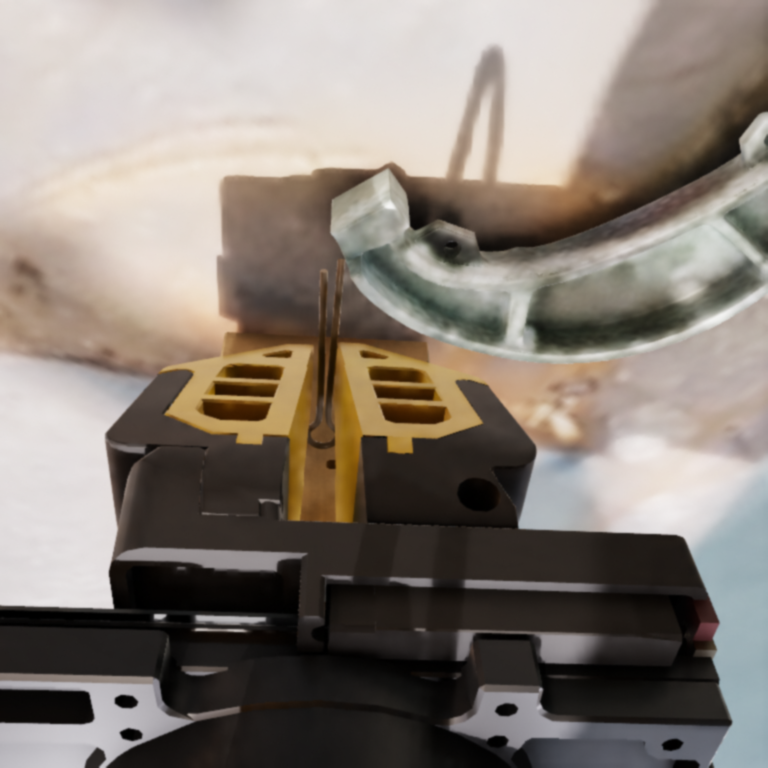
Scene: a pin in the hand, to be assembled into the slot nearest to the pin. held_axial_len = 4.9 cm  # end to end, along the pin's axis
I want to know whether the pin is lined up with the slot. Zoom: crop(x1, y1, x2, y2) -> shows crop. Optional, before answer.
crop(240, 320, 400, 480)
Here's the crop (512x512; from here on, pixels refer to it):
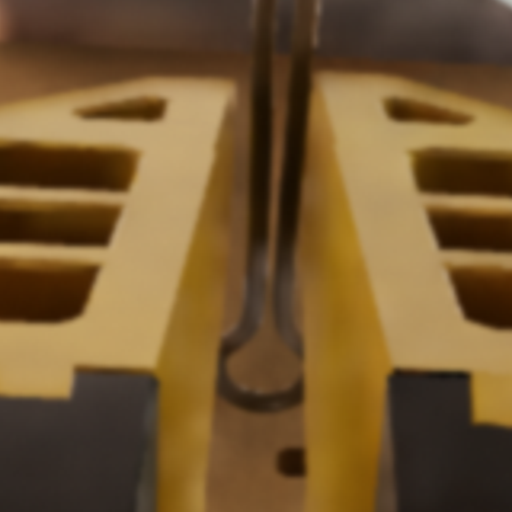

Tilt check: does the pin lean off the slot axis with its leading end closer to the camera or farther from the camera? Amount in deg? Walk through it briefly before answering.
If it were straight, the pin would be seen about 47° from end-on
It's seen about 48° from end-on
Its rear end leans 48 - 47 = 1° farther from the camera, so its leading end points closer to the camera
Answer: 1° closer

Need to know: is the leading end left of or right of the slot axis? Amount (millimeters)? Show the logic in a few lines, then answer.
Leading end at x=262, y=411, slot at x=342, y=463
Gap along the axis ≈ 4.6 mm
Pushed straight in, it lands at x=260, y=457
Its miss has a component of 82.2 px left
Scale that way ≈ 13.94 px/mm
Offset = 82.2 / 13.94 = 5.9 mm
Answer: 5.9 mm left

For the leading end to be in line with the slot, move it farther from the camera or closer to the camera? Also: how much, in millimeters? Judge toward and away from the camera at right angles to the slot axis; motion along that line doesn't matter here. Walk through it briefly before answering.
Leading end at x=262, y=411, slot at x=342, y=463
Gap along the axis ≈ 4.6 mm
Pushed straight in, it lands at x=260, y=457
Its miss has a component of 0.9 px farther from the camera
Scale that way ≈ 9.78 px/mm
Offset = 0.9 / 9.78 = 0.1 mm
Answer: 0.1 mm closer

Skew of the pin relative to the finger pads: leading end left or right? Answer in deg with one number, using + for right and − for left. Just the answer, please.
0
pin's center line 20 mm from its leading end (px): x=274, y=186
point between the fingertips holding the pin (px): x=276, y=166
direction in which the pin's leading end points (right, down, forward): [-0.08, 0.79, 0.61]
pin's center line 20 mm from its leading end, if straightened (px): x=274, y=191
